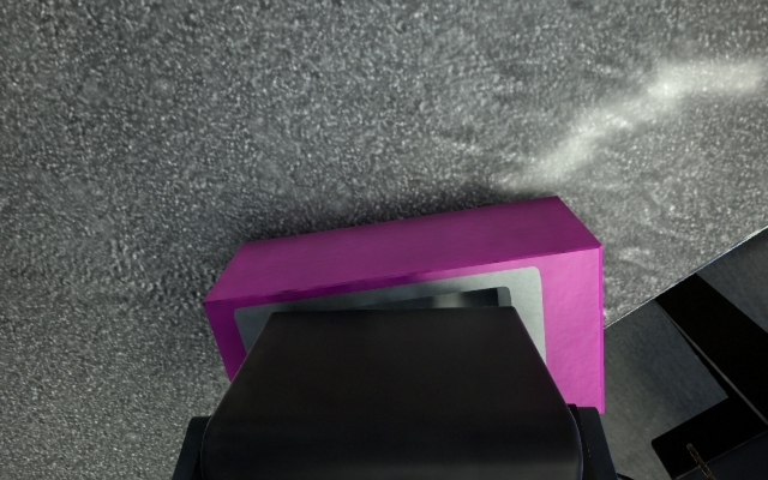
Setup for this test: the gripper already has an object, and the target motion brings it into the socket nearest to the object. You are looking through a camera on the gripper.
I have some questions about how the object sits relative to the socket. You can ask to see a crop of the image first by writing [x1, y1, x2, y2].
[160, 50, 590, 480]
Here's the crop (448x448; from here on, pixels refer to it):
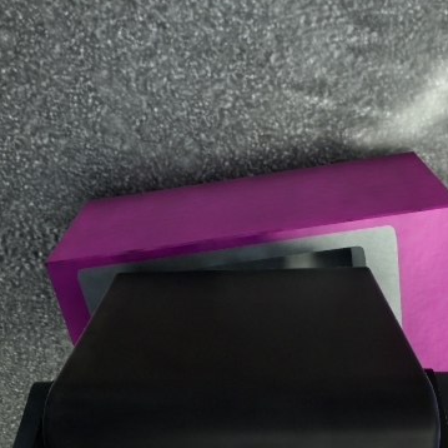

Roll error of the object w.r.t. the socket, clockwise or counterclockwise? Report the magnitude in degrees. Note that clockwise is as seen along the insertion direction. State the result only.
Clockwise, 7°

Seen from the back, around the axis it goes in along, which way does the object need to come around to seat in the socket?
Counterclockwise

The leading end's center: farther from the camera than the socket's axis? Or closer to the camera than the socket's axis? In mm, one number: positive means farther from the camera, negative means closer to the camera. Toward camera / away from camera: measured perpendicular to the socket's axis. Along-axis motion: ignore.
0.8

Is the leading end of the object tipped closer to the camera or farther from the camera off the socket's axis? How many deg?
Farther, 7°

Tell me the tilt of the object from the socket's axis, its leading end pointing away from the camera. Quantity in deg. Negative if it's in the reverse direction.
7

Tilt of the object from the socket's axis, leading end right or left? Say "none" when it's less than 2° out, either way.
none

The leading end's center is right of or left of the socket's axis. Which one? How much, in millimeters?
Left, 0.3 mm

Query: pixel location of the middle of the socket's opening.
(245, 323)

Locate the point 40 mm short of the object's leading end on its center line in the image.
(242, 427)

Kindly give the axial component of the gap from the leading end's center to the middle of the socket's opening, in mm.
3.6 mm

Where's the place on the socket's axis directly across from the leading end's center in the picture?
(245, 330)

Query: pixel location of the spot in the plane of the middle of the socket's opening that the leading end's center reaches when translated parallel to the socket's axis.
(244, 325)

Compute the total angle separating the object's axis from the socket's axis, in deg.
7°
